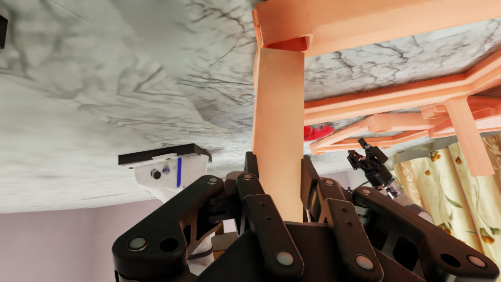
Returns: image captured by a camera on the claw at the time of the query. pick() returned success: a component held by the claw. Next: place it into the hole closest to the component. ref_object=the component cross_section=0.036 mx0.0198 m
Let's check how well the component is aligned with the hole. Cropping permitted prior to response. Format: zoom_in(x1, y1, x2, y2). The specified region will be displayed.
zoom_in(200, 0, 420, 220)
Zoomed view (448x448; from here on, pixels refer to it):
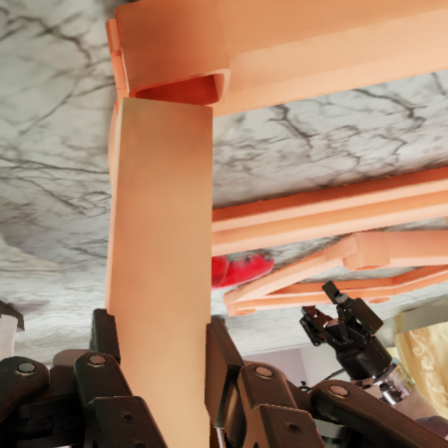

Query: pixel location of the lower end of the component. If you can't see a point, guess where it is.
(163, 117)

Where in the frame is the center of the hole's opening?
(178, 96)

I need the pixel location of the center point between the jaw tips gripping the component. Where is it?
(152, 336)

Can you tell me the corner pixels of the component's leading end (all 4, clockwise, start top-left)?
(121, 96), (214, 106), (200, 135), (116, 126)

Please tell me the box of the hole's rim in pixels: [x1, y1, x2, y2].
[132, 70, 226, 120]

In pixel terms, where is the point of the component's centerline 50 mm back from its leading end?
(158, 233)

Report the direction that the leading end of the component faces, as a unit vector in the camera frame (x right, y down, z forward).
[0.07, -0.96, 0.25]

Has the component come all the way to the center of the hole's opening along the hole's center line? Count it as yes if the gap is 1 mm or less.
no

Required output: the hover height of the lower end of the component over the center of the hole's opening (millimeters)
10 mm

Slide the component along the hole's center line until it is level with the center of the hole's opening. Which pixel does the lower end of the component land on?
(159, 96)

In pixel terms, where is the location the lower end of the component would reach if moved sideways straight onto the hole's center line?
(182, 117)

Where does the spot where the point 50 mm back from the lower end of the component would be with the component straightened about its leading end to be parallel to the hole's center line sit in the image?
(185, 232)

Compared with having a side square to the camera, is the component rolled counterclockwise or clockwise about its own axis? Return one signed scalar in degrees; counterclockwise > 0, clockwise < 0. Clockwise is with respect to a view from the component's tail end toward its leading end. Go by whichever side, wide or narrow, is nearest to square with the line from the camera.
-10

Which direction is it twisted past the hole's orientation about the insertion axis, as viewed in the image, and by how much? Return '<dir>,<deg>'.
clockwise,14

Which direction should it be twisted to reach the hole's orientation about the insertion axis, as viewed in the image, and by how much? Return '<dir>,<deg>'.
counterclockwise,14

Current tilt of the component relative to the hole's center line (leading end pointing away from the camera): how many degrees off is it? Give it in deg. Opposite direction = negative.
4

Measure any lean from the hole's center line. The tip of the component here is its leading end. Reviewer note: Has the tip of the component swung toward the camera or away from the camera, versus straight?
The tip has swung 4° away from the camera.

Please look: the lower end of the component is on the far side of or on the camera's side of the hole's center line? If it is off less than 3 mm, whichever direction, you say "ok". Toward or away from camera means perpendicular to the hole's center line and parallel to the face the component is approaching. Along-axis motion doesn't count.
camera's side

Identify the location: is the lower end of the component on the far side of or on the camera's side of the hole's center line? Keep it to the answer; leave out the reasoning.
camera's side

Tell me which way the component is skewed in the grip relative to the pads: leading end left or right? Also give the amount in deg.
0 deg

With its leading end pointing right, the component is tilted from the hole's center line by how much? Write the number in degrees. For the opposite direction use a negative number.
11

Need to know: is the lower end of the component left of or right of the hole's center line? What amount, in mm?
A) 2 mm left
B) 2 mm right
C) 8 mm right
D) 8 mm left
D

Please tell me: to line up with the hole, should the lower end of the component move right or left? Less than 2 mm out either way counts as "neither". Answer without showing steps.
right
